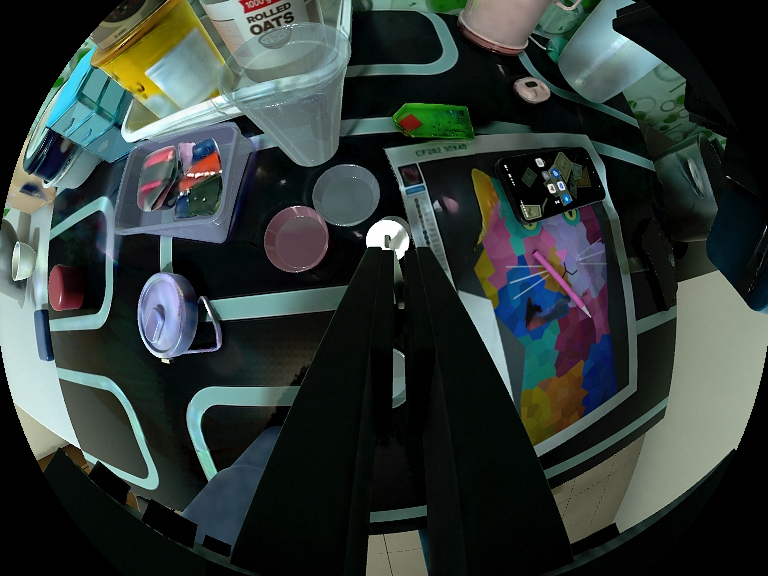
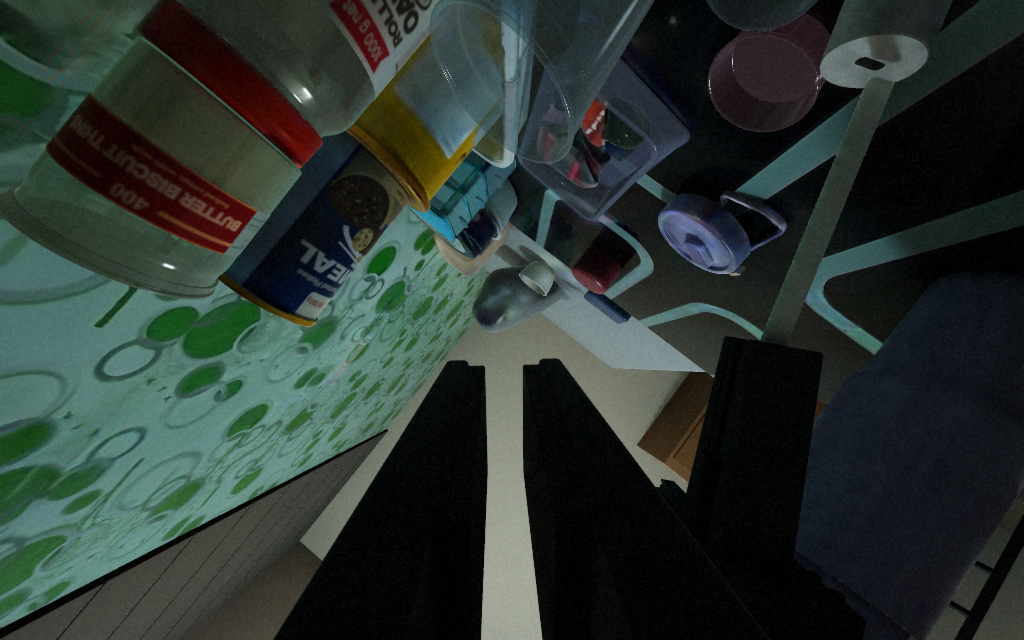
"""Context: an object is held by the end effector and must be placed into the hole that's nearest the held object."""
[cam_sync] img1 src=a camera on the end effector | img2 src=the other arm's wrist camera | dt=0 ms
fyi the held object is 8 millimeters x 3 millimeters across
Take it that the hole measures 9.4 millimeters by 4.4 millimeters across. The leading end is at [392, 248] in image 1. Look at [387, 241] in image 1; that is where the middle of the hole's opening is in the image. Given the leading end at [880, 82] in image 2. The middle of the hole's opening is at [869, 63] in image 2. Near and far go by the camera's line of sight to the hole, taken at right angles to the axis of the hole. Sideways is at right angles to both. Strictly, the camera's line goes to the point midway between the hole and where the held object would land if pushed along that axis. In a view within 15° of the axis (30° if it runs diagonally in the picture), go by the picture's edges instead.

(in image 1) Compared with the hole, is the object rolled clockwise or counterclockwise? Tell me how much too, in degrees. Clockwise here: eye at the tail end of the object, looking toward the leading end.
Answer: counterclockwise, 10°
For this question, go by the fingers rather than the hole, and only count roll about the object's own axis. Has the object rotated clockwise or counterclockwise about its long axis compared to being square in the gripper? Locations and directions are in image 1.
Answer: counterclockwise
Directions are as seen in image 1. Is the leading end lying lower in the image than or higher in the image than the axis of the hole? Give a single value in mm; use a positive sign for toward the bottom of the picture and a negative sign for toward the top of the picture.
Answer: 3
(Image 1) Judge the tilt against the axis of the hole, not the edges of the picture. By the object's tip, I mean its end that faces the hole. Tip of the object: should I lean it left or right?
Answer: Right.
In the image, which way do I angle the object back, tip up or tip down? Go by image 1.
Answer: Tip up
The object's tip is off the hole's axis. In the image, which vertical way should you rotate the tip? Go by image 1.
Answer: Up
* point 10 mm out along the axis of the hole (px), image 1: [385, 244]
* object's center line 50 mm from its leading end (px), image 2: [826, 212]
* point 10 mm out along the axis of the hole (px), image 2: [858, 92]
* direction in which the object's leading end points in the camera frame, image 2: [0.39, -0.92, 0.02]
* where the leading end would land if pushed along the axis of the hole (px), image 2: [889, 60]
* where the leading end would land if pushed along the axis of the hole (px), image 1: [393, 246]
